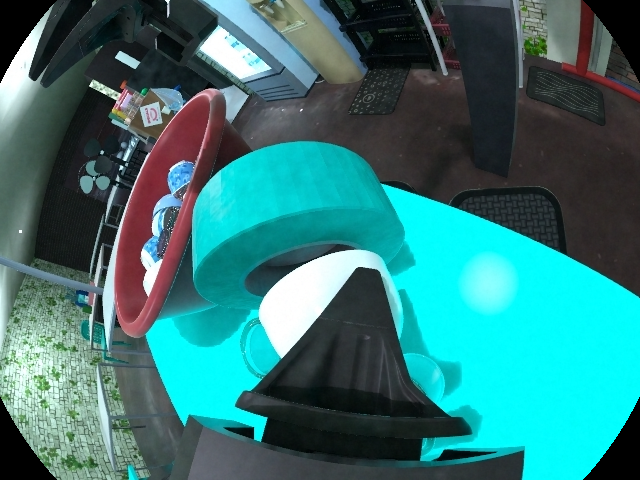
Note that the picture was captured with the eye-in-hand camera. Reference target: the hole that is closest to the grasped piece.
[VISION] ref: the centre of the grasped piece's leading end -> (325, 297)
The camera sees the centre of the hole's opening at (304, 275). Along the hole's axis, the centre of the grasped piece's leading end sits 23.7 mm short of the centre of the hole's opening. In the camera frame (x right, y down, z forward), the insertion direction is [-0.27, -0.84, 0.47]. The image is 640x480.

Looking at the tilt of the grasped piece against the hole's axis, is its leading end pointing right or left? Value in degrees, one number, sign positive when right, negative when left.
-8
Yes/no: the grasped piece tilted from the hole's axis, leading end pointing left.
yes
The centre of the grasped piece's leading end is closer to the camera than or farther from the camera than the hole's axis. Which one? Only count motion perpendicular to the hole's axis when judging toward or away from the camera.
closer
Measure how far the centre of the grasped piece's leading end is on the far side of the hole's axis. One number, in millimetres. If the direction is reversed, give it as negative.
-15.9
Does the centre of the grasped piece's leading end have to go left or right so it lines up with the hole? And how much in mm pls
9.1 mm left
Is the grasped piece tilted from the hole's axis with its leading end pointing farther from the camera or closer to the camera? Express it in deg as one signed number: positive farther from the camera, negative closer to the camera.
+13
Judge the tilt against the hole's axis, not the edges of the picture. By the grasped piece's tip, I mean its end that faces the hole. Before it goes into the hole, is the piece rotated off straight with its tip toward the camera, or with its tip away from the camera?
It's rotated with its tip away from the camera.
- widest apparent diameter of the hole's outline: 121 px
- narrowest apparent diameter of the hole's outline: 45 px
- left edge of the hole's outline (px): (247, 291)
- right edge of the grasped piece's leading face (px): (384, 271)
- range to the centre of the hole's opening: 17.3 cm
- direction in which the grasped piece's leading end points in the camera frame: [-0.38, -0.67, 0.64]
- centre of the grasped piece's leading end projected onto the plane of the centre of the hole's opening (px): (315, 263)
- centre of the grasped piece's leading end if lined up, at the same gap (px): (313, 307)
